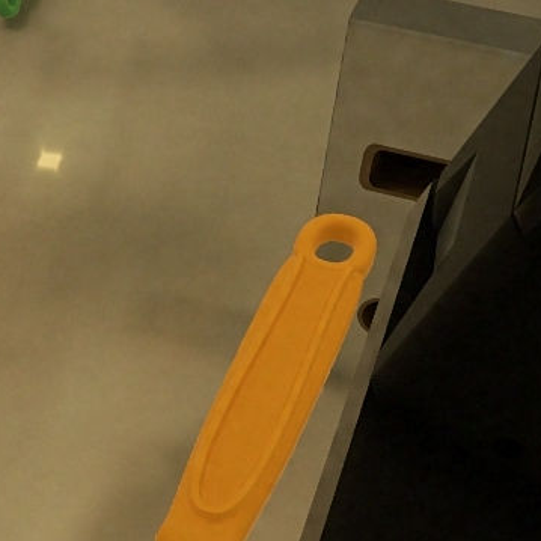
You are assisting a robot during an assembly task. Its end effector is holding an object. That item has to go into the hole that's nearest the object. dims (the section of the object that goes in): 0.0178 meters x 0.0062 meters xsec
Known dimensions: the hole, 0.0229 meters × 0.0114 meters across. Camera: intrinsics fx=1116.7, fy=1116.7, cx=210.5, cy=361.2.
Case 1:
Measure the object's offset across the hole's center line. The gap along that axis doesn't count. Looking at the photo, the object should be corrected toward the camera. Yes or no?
No
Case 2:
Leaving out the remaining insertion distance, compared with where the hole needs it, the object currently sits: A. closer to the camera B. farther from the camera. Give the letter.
A
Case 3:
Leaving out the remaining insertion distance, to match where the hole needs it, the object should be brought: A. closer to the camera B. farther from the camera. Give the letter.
B
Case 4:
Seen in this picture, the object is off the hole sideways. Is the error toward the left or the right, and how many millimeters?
Toward the left, 11 mm
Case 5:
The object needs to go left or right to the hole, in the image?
Right
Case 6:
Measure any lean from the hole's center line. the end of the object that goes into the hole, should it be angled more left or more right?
left
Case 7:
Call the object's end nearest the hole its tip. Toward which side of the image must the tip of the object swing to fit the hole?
Left
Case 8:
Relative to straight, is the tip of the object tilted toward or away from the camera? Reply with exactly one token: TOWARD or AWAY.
TOWARD
